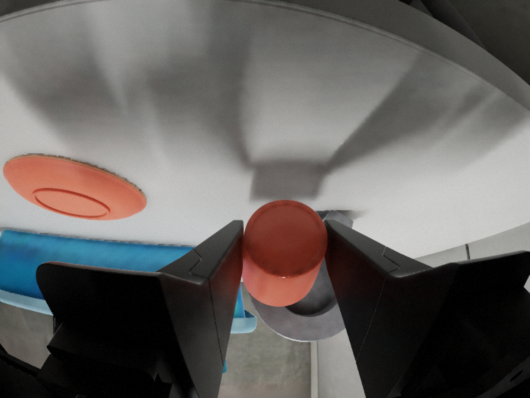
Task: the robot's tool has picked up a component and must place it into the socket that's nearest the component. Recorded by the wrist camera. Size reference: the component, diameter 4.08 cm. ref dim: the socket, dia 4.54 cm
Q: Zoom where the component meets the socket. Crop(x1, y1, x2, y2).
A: crop(180, 188, 390, 398)
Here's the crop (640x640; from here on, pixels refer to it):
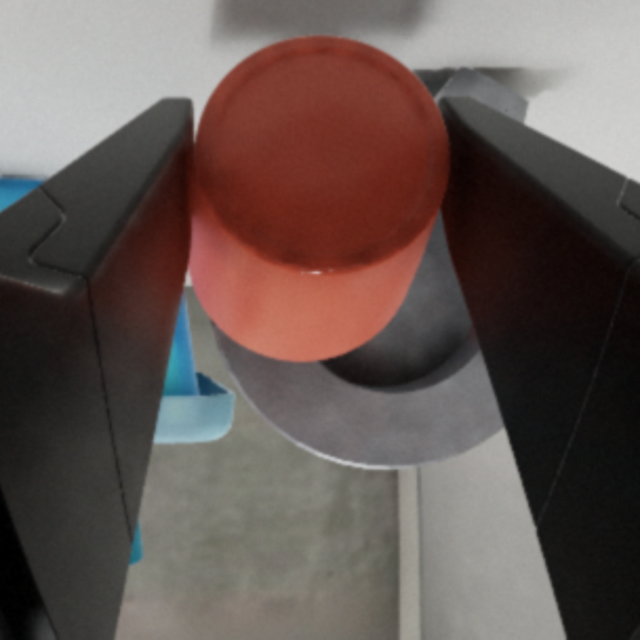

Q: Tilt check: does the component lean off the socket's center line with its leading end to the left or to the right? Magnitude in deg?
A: 2° right

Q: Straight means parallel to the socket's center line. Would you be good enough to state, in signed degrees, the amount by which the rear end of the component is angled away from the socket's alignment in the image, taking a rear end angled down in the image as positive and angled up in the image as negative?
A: -8°

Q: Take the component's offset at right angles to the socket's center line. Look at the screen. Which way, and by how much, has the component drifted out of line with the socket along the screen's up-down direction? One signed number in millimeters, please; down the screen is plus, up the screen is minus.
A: -6 mm

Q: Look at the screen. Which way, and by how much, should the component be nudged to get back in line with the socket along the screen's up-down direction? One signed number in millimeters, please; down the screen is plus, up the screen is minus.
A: +6 mm

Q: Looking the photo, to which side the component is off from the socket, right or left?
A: Left
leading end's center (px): [301, 248]
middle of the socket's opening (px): [397, 285]
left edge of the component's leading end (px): [187, 248]
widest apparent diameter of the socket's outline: 214 px
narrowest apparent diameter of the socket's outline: 211 px
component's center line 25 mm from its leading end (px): [309, 211]
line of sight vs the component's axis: 13°
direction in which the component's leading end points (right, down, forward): [0.00, 0.47, 0.88]

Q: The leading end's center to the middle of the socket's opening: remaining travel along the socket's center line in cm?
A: Can't tell exactly when looking along the axis: about 2.1 to 3.9 cm. A side view would help.
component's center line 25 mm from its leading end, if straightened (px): [315, 234]
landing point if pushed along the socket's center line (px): [292, 258]
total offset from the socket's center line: 2.3 cm
